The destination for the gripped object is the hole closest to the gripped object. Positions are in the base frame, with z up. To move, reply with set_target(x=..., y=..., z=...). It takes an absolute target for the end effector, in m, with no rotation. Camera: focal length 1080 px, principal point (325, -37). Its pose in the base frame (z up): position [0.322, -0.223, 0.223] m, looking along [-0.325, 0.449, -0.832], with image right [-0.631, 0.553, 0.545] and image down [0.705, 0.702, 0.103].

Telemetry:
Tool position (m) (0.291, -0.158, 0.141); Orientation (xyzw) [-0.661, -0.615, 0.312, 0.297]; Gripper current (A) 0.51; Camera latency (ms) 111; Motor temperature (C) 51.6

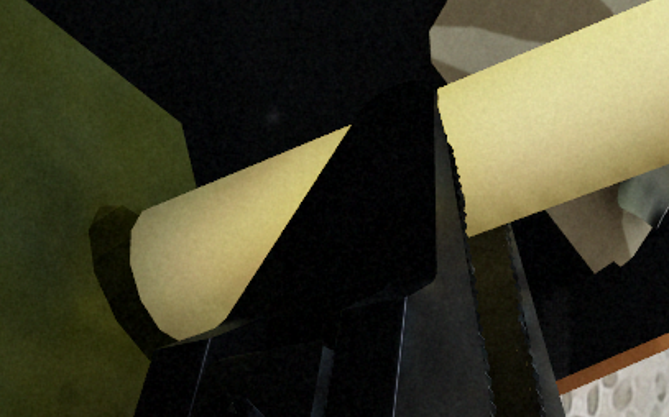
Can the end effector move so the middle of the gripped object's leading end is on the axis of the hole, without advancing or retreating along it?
set_target(x=0.291, y=-0.158, z=0.141)
